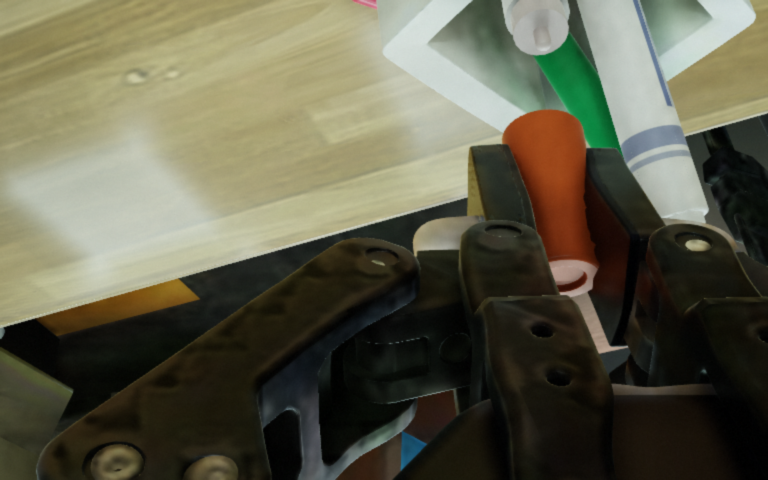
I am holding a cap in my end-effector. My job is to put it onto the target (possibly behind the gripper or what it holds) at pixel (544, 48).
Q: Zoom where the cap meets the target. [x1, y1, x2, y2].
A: [400, 0, 760, 360]
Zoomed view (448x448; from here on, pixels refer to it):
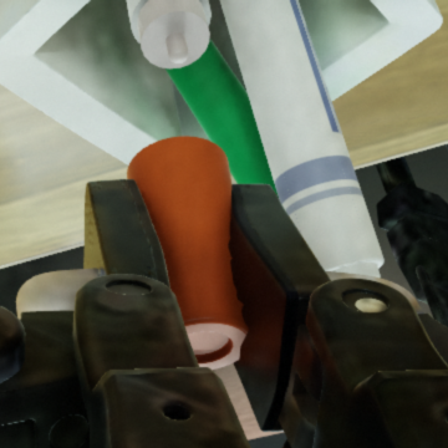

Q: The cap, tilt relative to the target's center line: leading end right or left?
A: right

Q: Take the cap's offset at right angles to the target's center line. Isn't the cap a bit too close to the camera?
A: Yes

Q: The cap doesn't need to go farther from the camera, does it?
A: Yes, it does.

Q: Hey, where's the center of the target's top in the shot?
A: (179, 59)

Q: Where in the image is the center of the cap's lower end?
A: (177, 168)

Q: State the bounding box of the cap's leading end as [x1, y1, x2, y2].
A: [126, 135, 228, 200]

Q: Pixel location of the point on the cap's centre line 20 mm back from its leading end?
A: (191, 273)

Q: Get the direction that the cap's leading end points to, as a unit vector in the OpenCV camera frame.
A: [0.00, -0.84, 0.55]

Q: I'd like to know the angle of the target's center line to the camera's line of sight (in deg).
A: 45 degrees

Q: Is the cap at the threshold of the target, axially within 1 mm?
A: no

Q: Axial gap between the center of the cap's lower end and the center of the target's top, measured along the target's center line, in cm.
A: 2.56 cm

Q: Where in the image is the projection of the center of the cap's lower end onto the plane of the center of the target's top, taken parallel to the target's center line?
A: (151, 56)

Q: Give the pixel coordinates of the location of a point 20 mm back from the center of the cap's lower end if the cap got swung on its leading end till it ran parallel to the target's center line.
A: (200, 270)
